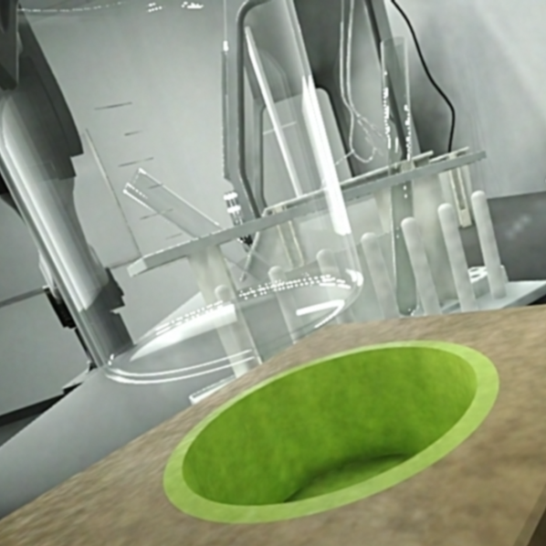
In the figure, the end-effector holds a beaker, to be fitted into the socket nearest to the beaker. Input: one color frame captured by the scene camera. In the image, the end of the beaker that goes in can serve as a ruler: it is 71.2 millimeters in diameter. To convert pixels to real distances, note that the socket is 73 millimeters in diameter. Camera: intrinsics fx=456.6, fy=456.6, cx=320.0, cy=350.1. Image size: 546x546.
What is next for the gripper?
Tilt the beaker's tail end 4° farther from the camera, pivoting on its leading end. Move the beaker 14 mm right and 19 mm closer to the camera. Then slide it straight in.
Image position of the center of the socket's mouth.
(324, 406)
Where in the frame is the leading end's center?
(238, 324)
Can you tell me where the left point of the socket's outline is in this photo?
(182, 461)
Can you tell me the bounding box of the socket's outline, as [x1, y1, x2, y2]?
[182, 346, 476, 506]
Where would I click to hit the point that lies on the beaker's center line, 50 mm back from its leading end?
(165, 127)
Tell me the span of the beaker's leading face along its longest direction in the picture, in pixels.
270 px
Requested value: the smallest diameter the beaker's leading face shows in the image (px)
64 px
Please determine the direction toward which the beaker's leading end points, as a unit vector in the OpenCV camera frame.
[0.28, 0.90, 0.34]
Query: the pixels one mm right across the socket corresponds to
4.0
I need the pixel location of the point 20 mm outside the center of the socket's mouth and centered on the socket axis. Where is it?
(298, 332)
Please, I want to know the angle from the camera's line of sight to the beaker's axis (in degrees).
77°
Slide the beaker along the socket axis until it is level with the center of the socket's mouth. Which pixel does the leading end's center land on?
(268, 401)
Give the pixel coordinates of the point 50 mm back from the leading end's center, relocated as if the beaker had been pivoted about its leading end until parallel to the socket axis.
(162, 131)
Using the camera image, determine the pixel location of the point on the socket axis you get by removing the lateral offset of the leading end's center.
(293, 318)
